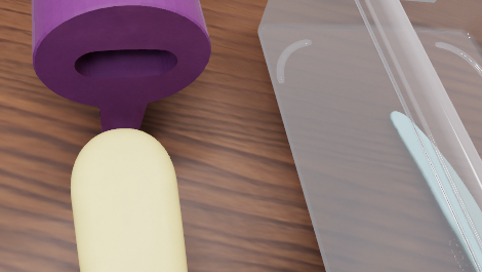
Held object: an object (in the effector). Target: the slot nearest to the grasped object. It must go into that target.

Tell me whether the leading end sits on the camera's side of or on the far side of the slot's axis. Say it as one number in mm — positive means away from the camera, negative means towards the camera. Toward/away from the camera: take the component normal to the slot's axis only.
-4.0

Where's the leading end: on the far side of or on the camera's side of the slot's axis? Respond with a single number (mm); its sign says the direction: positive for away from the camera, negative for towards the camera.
-4.0

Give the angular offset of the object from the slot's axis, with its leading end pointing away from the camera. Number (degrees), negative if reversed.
-1
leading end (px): [118, 130]
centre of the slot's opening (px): [128, 64]
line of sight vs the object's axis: 64°
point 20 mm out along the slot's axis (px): [137, 129]
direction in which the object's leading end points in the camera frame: [-0.25, -0.86, 0.44]

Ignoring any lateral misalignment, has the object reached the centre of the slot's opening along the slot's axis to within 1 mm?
no
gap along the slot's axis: 21.5 mm
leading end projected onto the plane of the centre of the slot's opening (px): [109, 56]
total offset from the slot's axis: 5.9 mm
